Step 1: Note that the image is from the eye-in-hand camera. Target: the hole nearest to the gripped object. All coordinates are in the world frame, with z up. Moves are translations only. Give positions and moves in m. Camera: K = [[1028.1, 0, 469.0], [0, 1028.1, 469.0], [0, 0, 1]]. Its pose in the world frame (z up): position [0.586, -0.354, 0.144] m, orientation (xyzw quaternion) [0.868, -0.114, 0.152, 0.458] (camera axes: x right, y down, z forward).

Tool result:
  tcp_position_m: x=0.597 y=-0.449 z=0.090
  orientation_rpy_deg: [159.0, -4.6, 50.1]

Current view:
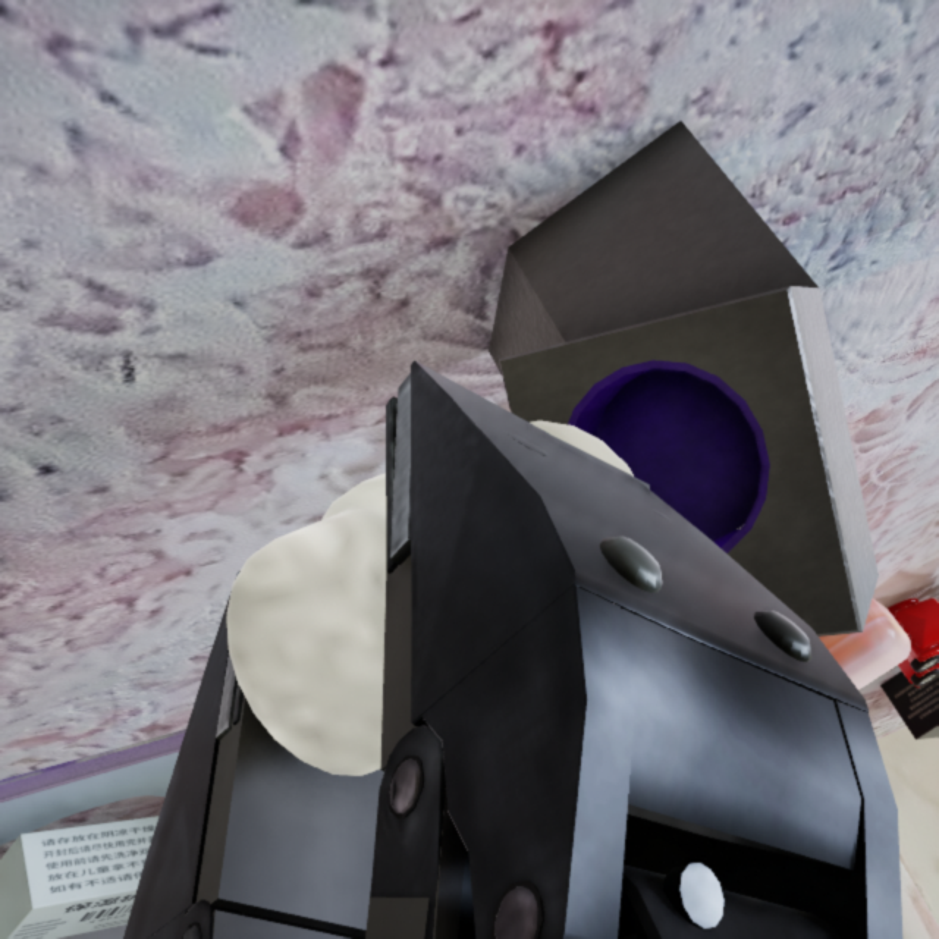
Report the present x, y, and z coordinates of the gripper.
x=0.597 y=-0.449 z=0.090
